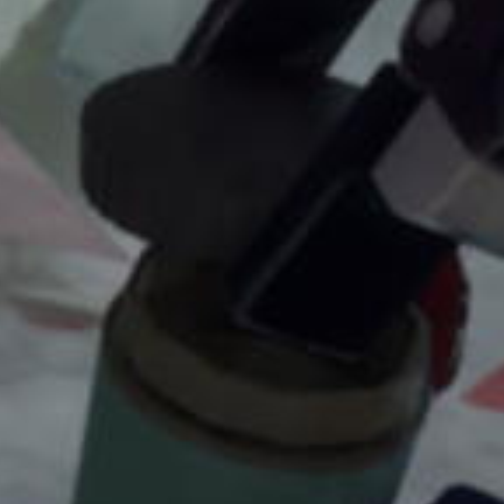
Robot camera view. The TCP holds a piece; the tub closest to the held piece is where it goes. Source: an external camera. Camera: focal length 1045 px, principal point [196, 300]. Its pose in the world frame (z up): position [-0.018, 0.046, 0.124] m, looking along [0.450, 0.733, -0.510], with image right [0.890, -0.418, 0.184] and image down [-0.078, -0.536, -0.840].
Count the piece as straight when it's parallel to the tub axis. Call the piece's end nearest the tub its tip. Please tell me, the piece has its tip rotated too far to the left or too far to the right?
Too far to the right.

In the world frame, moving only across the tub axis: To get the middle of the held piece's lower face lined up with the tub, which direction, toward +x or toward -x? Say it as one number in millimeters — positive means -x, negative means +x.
3.3

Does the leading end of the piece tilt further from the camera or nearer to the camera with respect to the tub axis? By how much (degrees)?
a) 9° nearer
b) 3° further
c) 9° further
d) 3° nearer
b

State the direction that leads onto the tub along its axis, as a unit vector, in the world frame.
[0.00, 0.00, -1.00]

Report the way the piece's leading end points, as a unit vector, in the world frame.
[0.12, -0.03, -0.99]

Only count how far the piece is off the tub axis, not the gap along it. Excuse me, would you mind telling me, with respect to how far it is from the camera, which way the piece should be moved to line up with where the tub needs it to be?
Nearer the camera

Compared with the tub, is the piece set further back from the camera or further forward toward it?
Further back

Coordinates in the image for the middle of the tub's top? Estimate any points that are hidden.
[280, 303]

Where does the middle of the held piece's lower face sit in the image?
[244, 181]

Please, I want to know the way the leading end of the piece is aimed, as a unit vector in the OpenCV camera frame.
[-0.06, 0.84, 0.54]

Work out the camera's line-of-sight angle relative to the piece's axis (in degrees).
64°

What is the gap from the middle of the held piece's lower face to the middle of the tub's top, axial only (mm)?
7.9 mm

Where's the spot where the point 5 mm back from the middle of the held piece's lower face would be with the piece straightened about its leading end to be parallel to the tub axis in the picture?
[252, 150]

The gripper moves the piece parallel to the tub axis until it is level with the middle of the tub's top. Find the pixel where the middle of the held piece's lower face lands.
[233, 228]

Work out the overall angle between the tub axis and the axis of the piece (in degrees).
7°
